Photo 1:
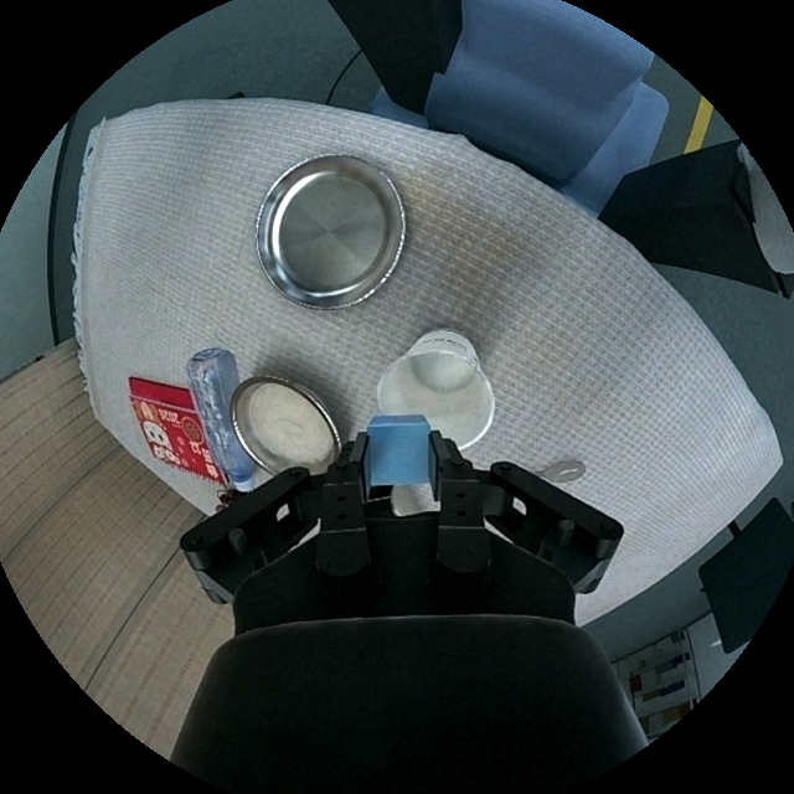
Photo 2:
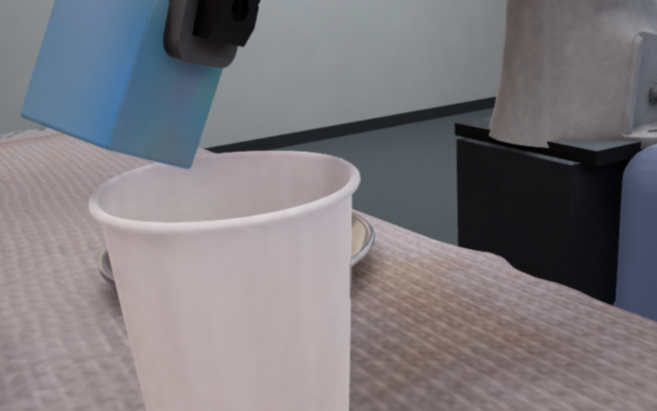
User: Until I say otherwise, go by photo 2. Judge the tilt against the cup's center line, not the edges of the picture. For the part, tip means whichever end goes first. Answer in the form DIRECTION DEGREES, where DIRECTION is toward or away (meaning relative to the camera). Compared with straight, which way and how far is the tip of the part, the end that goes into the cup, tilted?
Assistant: toward 8
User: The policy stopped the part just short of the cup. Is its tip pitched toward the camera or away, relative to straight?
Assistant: Its tip is pitched toward the camera.
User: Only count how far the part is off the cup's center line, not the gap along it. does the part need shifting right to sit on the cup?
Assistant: yes
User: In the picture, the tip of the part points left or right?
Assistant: left
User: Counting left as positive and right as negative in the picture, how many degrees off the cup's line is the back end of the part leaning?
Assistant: -25°
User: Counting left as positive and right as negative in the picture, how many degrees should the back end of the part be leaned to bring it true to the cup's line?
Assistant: 25°
